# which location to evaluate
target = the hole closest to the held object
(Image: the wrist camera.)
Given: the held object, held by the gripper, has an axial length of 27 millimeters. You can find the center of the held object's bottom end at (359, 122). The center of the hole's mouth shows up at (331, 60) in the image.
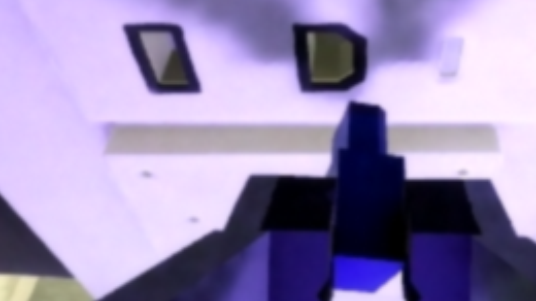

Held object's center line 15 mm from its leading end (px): (357, 200)
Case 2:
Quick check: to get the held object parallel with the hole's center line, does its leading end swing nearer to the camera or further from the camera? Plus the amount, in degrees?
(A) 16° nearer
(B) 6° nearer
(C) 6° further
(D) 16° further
C
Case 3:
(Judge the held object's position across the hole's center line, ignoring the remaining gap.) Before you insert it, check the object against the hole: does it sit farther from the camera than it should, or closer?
Farther
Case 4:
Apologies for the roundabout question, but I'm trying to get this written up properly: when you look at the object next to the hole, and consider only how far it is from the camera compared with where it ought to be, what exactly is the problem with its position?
It's too far from the camera
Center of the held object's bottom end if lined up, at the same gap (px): (327, 109)
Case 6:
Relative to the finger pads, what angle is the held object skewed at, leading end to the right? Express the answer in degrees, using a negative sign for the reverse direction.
0
